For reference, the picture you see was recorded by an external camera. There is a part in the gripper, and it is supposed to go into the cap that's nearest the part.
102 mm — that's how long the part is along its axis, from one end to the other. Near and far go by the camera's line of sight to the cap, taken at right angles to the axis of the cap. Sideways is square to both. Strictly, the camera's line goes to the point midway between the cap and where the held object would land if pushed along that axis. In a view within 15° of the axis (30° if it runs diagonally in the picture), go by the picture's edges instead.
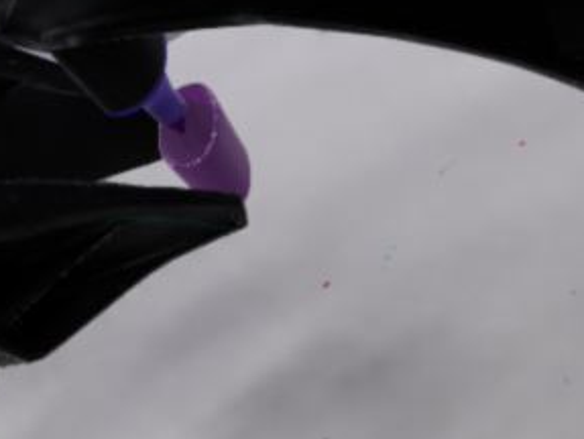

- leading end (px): (183, 126)
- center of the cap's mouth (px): (187, 122)
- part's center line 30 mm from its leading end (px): (123, 54)
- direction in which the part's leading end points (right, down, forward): [0.21, 0.26, 0.94]
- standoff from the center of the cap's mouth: 3 mm
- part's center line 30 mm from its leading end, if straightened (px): (128, 52)
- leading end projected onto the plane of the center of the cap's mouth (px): (187, 132)
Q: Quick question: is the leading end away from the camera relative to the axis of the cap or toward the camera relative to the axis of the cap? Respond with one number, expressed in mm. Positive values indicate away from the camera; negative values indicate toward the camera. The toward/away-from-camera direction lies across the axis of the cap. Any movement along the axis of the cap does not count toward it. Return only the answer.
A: -3
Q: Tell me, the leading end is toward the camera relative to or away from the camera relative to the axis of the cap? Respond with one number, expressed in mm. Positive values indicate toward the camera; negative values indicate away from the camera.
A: +3
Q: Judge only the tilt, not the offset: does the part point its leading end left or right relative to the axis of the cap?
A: right
